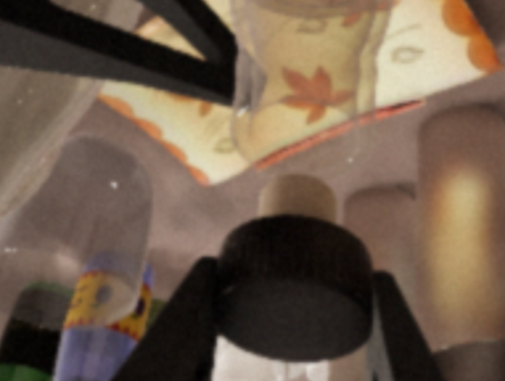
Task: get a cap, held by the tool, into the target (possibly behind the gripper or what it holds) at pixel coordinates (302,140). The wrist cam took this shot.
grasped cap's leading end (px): x=298, y=197
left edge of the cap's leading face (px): x=260, y=194
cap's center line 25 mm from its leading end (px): x=291, y=312
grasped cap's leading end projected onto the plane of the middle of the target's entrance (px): x=300, y=160
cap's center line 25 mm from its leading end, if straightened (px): x=291, y=319
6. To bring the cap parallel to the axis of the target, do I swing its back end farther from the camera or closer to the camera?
farther
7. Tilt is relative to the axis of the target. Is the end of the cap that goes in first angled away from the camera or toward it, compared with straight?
away
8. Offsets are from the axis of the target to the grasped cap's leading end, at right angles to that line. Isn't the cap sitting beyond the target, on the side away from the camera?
Yes
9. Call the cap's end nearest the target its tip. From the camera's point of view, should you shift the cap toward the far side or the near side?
The near side
